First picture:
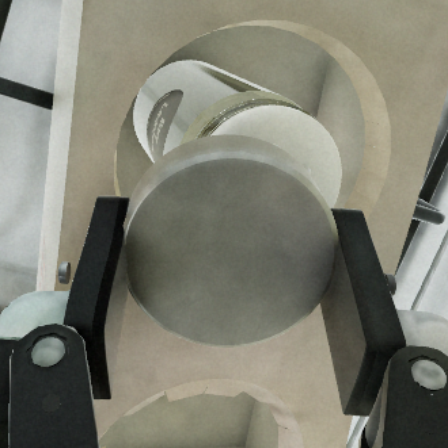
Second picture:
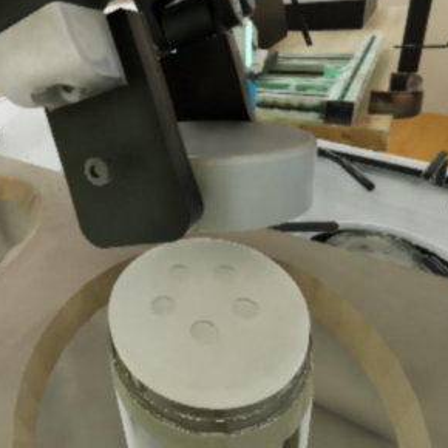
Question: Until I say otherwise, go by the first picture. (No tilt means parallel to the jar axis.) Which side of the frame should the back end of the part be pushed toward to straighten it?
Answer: Right
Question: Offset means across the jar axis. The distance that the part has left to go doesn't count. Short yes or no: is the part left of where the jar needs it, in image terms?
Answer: Yes
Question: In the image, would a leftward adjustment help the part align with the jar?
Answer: No
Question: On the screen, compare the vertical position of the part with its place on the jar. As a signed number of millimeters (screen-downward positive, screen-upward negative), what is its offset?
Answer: +4.3 mm
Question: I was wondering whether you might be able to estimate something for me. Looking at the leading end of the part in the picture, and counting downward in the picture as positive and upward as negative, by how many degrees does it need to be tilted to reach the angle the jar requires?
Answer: +2.1°
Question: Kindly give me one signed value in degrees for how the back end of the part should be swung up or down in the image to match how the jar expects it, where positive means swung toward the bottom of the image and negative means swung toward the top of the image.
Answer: -2.1°
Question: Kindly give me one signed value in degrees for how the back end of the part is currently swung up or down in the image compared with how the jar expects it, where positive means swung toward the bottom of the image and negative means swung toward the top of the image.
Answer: +2.1°
